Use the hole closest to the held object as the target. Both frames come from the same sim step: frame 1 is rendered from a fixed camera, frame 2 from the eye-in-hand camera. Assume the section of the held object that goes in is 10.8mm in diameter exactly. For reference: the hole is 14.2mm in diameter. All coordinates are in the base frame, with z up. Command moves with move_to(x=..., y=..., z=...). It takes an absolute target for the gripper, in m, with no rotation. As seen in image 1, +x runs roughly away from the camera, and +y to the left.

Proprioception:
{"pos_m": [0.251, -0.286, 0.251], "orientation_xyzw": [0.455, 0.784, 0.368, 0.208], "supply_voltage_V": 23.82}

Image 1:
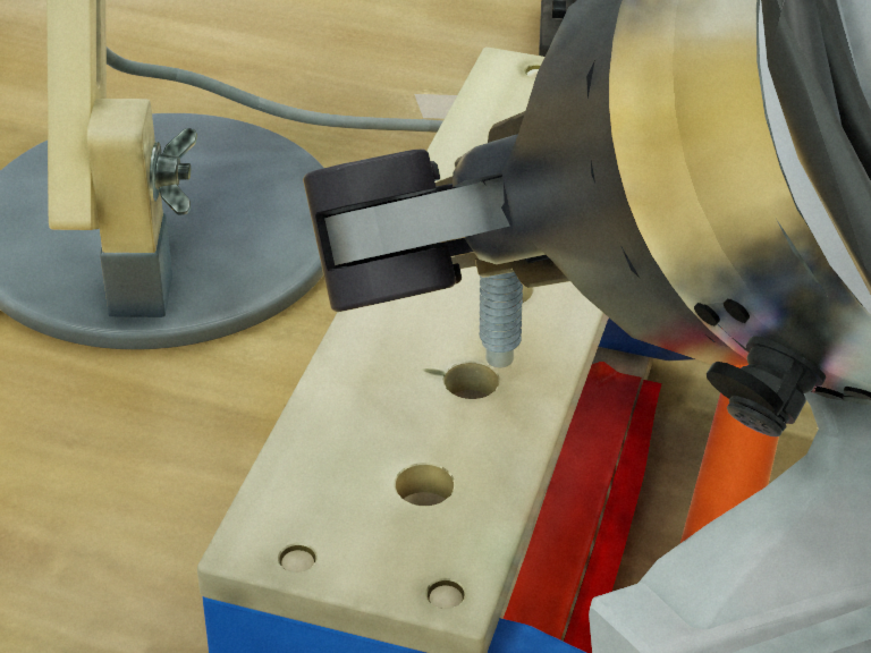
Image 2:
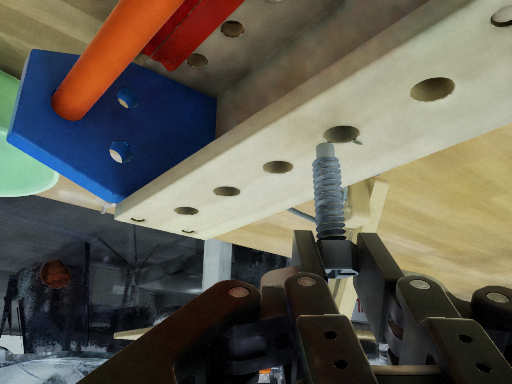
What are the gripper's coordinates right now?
[0.251, -0.286, 0.251]
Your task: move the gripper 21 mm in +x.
move_to(x=0.272, y=-0.286, z=0.251)
